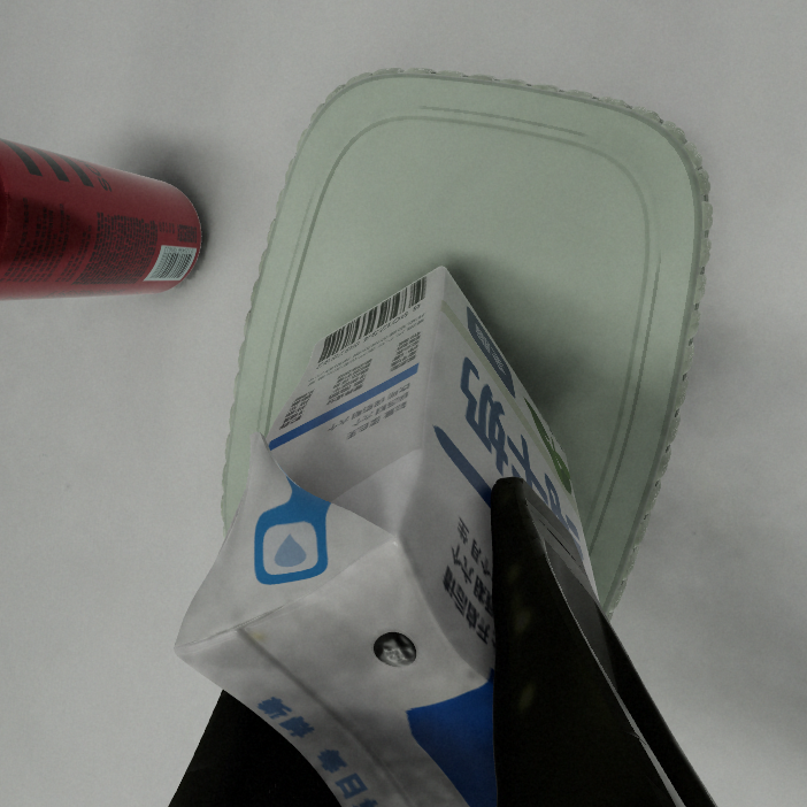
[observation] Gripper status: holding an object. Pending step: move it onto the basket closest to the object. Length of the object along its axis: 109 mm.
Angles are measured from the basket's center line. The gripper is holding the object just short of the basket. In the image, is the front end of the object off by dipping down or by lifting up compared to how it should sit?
up

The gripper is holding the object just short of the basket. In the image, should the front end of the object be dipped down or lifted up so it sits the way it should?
down

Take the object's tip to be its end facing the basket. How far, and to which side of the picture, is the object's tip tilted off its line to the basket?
4° to the left

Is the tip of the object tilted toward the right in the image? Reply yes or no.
no

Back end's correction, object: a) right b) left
b

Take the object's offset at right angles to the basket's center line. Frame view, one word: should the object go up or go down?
up

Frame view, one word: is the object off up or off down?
down

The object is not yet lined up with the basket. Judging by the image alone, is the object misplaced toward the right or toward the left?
Toward the right
